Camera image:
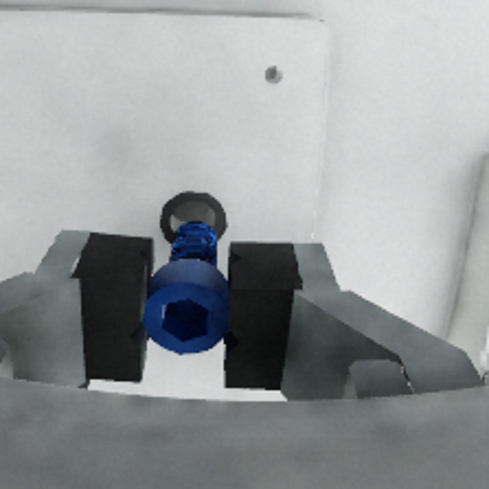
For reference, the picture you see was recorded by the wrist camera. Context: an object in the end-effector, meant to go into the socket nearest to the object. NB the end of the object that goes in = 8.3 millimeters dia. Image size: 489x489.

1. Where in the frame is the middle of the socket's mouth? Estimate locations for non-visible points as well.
[193, 221]
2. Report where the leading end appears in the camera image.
[195, 239]
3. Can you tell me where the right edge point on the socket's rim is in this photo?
[216, 217]
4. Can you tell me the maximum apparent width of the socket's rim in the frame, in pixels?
46 px
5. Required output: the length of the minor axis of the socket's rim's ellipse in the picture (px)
41 px
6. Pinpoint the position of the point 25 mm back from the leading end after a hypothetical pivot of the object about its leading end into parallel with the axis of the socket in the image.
[209, 309]
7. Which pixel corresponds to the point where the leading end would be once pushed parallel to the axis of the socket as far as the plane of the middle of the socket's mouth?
[193, 232]
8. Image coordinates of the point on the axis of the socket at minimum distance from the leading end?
[194, 228]
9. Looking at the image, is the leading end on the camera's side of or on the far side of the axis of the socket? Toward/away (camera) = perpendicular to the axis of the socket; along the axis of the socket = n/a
Far side
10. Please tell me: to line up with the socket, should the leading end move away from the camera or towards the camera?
Towards
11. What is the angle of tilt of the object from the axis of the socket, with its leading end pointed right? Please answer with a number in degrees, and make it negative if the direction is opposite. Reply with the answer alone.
8
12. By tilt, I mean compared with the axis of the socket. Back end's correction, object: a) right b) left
a
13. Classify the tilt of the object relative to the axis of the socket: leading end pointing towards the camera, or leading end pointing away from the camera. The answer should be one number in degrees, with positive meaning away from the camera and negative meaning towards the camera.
3
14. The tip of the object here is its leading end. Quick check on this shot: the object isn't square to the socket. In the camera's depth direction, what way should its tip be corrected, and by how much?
Toward the camera, 3°
